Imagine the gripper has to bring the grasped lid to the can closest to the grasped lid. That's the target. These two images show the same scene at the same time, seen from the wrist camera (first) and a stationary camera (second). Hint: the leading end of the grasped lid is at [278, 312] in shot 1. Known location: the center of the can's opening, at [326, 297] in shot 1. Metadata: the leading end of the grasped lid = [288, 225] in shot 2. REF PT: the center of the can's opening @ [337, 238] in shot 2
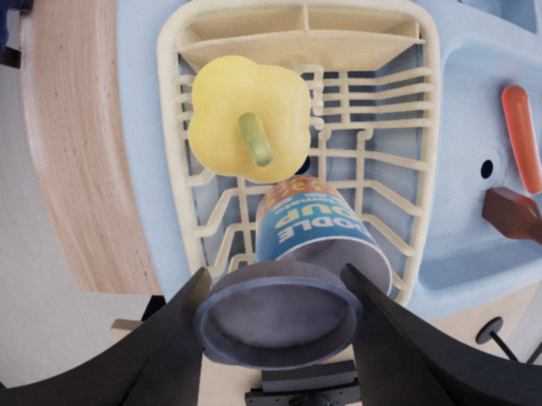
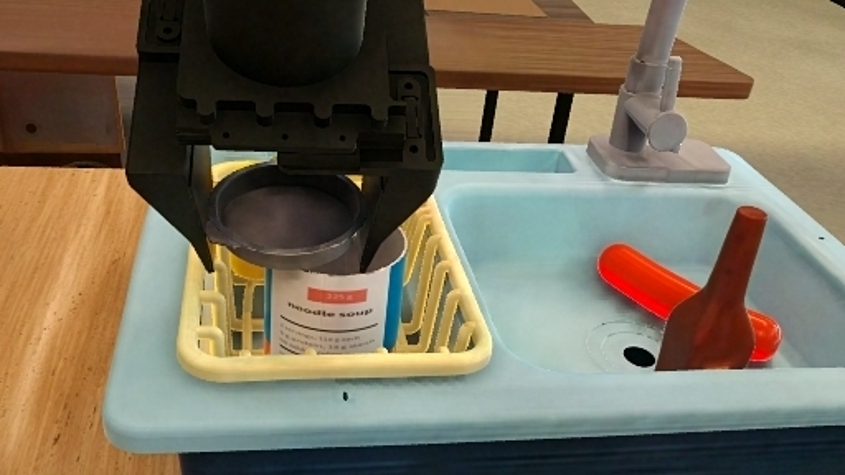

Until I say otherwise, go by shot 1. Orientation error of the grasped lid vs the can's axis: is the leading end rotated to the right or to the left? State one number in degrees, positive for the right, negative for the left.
3
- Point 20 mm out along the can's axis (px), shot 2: [340, 198]
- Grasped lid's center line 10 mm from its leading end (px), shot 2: [288, 206]
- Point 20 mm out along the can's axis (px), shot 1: [336, 331]
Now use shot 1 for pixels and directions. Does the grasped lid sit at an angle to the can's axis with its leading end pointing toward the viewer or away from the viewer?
Toward
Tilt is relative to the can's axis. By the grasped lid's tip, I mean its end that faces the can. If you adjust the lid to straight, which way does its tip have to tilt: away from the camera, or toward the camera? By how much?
Away from the camera, 8 degrees
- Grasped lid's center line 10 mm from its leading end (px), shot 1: [279, 332]
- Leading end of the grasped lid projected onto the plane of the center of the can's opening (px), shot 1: [277, 302]
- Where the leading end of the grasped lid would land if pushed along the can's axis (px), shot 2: [287, 237]
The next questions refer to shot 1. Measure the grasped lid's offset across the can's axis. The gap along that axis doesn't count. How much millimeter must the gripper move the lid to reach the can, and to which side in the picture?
21 mm to the right
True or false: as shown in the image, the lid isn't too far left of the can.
False
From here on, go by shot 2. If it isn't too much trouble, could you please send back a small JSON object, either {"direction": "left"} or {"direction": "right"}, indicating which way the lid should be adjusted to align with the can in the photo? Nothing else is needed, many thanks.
{"direction": "right"}
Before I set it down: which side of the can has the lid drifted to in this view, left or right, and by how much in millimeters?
Left, 21 millimeters
